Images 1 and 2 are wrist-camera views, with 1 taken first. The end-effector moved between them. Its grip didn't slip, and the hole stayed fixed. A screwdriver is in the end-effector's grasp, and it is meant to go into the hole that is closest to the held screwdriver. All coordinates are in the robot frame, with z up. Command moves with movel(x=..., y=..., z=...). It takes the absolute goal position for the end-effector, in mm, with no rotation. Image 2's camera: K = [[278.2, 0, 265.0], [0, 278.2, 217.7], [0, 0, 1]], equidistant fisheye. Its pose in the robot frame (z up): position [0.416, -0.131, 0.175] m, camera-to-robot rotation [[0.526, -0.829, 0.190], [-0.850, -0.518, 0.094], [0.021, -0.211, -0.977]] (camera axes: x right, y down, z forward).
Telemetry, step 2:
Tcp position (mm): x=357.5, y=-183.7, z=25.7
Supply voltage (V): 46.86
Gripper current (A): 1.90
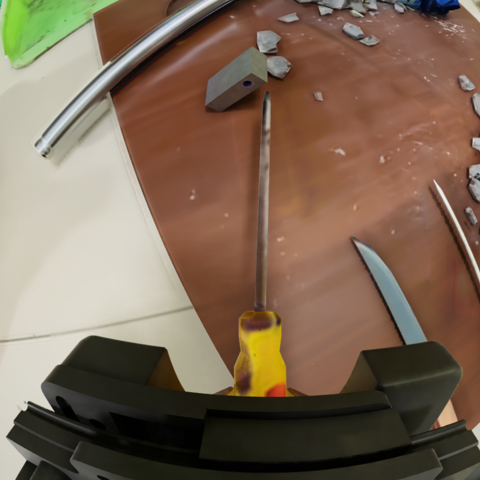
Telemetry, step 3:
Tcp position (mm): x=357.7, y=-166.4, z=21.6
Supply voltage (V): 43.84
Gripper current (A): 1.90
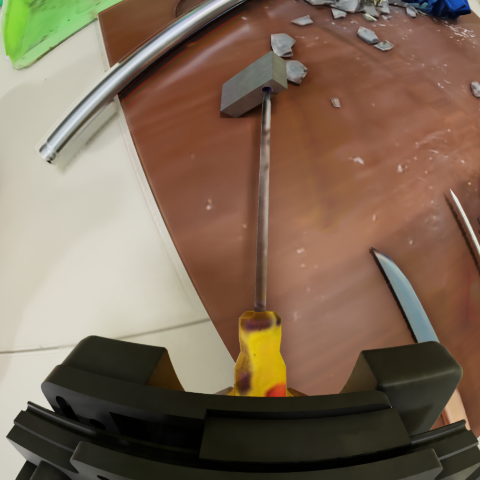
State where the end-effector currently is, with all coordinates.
x=357.7, y=-166.4, z=21.6
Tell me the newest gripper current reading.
1.90 A
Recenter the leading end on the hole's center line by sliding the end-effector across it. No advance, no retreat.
movel(x=357.7, y=-166.4, z=23.4)
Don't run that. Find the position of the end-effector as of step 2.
x=357.5, y=-183.7, z=25.7
